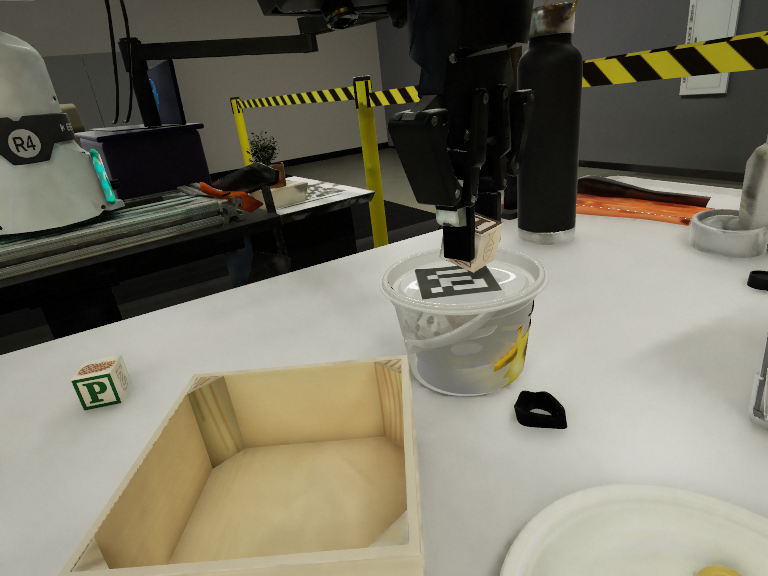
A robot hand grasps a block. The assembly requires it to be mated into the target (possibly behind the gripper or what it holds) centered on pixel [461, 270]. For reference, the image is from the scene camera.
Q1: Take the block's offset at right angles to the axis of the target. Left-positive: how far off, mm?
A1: -4.6 mm
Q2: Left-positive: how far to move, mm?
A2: 4.6 mm
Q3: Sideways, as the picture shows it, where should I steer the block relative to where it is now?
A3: Further left
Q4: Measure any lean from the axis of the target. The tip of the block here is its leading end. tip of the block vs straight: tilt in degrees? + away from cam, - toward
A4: +8°
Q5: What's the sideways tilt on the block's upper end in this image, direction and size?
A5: Right, 12°
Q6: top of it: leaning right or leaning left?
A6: right
